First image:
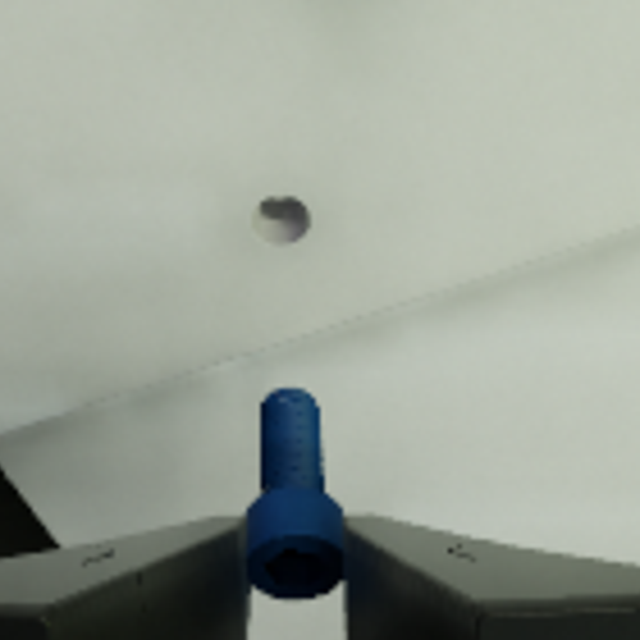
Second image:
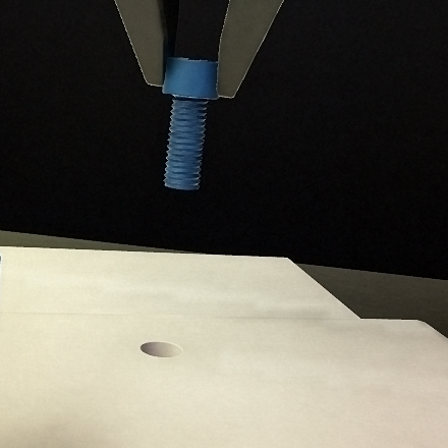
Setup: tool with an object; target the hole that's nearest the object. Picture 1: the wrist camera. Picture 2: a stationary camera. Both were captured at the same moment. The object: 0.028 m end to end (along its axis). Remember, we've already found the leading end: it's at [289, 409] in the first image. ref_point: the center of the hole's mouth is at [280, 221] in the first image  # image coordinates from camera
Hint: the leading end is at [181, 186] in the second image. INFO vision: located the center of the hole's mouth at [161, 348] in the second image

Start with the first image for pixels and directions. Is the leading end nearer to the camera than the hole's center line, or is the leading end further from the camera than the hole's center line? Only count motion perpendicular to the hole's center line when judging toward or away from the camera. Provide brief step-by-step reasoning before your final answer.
The first image: leading end at [289, 409], hole at [280, 221]
The second image: leading end at [181, 186], hole at [161, 348]
Let g be the gap along the axis, d the offset away from the first image's camera, and s the offset to the right in the first image
s ≈ 0.1 mm
In the first image it looks 25.5 mm out along the axis: 0.54 g + 0.84 d = 25.5
In the second image it looks 35.2 mm out along the axis: 0.93 g + 0.35 d + 0.04 s = 35.2
Solving: g = 34.9 mm, d = 8.0 mm
=> Further
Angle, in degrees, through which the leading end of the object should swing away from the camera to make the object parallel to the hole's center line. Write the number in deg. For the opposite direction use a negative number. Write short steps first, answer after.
If it were straight, the object would be seen about 42° from end-on
It's seen about 42° from end-on
Its tail end leans 42 - 42 = 0°
=> 0
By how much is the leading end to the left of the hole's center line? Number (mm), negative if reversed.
-0.1
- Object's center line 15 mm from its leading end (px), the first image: [292, 489]
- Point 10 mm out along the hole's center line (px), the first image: [282, 258]
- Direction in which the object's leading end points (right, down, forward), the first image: [-0.07, -0.59, 0.81]
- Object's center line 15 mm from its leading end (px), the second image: [188, 119]
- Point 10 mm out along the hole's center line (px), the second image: [165, 304]
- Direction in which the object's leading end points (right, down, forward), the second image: [-0.11, 0.99, 0.10]
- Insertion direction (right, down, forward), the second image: [-0.10, 0.99, 0.10]
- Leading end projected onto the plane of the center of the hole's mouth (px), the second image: [166, 336]
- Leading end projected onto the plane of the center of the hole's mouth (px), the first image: [283, 263]
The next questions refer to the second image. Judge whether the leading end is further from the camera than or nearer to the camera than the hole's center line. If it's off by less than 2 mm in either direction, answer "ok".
Further
